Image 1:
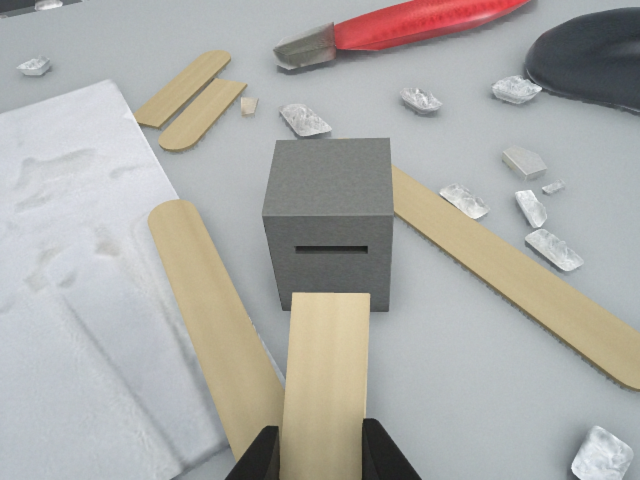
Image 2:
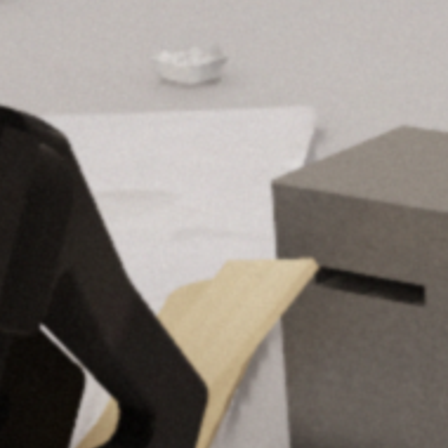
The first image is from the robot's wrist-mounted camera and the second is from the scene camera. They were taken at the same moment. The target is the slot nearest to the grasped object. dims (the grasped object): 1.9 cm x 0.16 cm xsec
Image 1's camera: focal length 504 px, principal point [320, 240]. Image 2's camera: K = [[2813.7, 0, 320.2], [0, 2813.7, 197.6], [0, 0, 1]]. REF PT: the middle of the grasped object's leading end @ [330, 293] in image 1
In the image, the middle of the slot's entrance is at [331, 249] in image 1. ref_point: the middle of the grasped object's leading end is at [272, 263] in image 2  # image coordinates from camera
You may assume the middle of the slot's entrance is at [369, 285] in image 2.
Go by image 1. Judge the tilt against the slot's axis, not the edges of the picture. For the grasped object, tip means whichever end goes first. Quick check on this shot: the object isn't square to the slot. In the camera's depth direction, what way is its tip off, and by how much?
Toward the camera, 29°
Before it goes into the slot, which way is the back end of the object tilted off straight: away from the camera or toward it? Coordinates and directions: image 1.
The back end is tilted 29° away from the camera.
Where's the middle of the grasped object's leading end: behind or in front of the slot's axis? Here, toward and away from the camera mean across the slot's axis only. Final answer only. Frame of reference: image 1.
in front
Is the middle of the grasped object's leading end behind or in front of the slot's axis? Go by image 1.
in front
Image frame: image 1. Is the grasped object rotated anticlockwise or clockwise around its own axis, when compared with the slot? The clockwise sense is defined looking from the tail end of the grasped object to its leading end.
anticlockwise
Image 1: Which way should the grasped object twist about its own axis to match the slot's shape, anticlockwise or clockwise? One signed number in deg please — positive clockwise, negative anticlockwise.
14
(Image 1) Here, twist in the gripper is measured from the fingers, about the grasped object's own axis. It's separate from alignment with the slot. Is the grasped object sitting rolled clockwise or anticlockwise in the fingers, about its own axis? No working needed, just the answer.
anticlockwise
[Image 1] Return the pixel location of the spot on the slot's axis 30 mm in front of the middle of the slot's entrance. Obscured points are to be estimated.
[325, 341]
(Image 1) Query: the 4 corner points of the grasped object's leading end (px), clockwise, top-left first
[292, 292], [368, 293], [370, 294], [295, 293]
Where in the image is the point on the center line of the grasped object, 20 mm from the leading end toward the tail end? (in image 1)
[325, 380]
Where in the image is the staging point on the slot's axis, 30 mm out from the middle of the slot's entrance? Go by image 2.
[239, 347]
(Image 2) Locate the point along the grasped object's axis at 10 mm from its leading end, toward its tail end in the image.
[232, 313]
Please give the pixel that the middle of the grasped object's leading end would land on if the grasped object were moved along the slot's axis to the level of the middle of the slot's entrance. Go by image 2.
[373, 218]
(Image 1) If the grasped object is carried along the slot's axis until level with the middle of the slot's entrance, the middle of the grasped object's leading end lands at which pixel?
[334, 223]
